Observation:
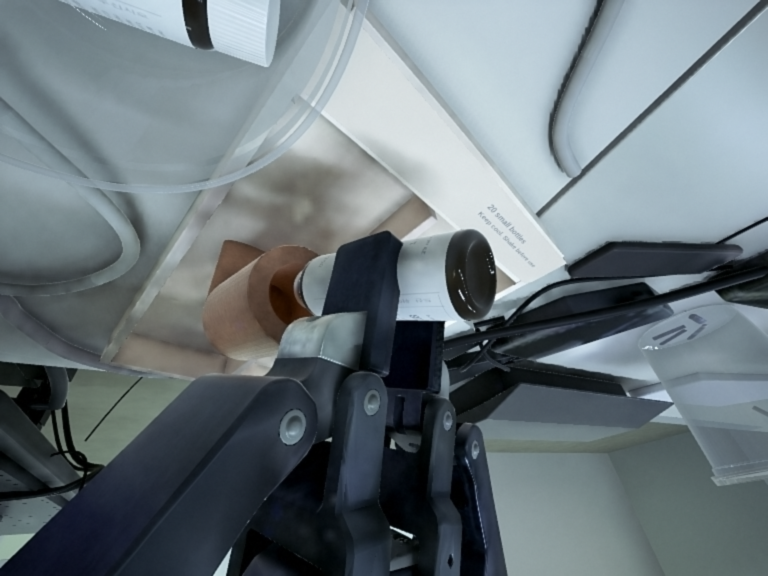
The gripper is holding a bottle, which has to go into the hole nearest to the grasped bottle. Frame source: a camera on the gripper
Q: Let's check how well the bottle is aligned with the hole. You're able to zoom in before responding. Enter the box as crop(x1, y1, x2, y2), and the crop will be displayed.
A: crop(110, 90, 500, 480)
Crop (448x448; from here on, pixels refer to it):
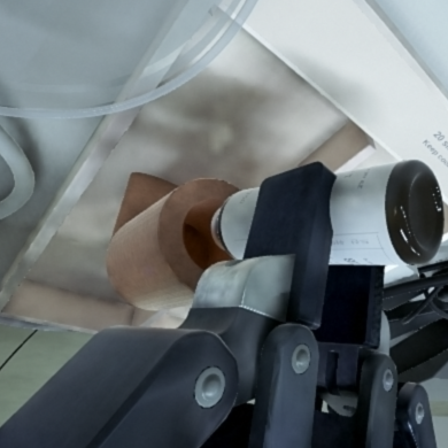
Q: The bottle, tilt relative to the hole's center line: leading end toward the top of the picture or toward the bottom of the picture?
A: Up
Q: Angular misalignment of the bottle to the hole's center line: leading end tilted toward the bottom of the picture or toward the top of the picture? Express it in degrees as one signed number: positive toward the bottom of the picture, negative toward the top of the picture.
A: -11
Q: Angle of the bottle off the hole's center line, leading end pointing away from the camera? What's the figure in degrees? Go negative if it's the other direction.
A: -1
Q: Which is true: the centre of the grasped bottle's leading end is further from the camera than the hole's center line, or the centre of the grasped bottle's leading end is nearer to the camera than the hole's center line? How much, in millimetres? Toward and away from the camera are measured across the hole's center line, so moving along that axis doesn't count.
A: 3.2 mm nearer
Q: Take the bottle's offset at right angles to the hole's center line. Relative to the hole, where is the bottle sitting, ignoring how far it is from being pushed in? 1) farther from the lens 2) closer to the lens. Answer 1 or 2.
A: 2
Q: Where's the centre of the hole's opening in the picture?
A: (220,236)
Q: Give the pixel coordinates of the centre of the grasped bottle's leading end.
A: (230,228)
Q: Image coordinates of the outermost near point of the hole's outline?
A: (186,250)
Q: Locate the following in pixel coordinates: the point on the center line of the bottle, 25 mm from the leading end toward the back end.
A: (282,223)
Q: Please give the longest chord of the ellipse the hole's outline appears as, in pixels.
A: 79
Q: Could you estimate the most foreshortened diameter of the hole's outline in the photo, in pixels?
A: 68
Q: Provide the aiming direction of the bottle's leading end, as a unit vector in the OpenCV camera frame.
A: [-0.77, 0.05, 0.64]
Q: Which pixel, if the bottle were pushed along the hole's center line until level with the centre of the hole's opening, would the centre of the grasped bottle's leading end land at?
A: (211,236)
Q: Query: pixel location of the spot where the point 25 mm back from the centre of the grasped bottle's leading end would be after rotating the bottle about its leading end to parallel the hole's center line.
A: (276,208)
